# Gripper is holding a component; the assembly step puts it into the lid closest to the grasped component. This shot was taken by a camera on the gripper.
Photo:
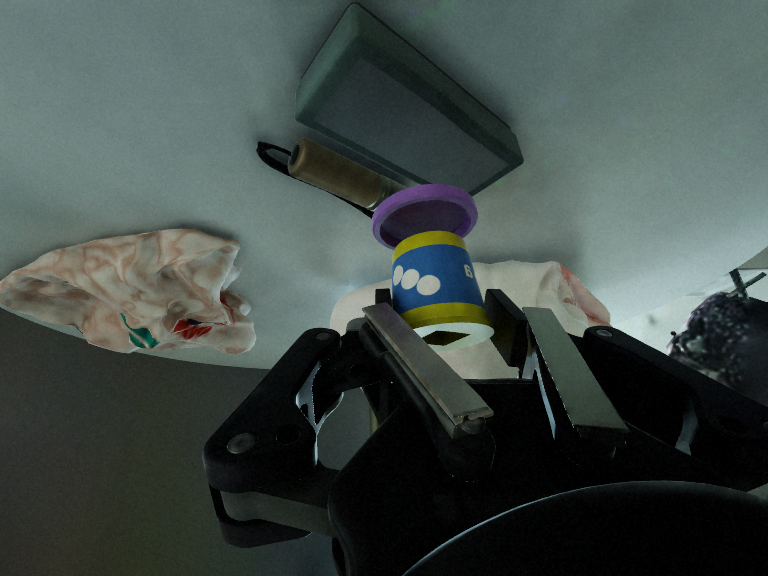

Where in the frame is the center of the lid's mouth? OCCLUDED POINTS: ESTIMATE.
(424, 228)
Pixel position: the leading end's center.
(428, 250)
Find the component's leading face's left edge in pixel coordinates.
(392, 256)
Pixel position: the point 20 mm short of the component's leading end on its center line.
(433, 285)
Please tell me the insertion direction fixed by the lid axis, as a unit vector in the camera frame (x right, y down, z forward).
[-0.06, -0.92, 0.38]
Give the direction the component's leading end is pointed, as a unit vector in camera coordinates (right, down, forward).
[-0.06, -0.91, 0.42]
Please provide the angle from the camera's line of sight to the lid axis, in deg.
58
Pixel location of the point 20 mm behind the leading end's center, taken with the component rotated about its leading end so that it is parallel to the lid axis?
(433, 286)
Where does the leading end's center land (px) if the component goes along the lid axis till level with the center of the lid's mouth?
(427, 241)
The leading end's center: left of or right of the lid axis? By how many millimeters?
0.6 mm right
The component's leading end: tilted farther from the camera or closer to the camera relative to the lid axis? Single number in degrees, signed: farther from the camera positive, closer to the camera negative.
2
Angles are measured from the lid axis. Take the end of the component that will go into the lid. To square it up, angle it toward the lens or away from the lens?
Toward the lens
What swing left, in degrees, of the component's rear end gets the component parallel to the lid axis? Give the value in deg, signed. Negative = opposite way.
1
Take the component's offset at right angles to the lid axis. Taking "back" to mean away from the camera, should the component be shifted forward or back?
forward
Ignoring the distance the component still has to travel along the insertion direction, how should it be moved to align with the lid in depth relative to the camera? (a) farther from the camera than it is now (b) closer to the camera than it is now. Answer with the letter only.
b
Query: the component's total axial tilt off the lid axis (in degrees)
2
